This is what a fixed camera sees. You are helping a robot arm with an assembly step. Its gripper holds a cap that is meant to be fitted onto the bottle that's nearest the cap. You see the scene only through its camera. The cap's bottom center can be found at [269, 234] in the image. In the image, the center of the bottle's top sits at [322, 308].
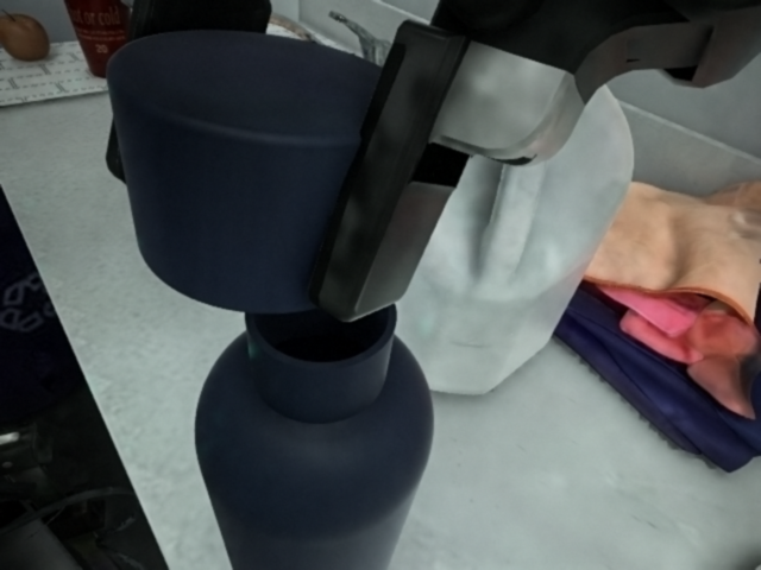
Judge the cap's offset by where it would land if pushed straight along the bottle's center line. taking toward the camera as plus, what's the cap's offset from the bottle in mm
+10 mm
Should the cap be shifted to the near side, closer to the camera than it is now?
No
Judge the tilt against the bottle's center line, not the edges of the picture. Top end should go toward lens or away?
toward
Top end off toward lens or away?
away
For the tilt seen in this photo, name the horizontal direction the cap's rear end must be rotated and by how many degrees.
Left, 4°
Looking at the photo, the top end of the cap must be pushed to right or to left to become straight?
left
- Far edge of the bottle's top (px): [319, 259]
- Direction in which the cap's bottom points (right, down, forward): [-0.18, 0.75, 0.64]
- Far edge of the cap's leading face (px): [273, 177]
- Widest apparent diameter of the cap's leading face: 246 px
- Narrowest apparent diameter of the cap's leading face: 141 px
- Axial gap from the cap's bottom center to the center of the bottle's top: 30 mm
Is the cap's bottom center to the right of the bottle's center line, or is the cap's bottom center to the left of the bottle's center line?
Left
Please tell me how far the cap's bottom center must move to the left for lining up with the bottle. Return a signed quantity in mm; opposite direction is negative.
-11
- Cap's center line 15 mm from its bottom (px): [271, 157]
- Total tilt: 5°
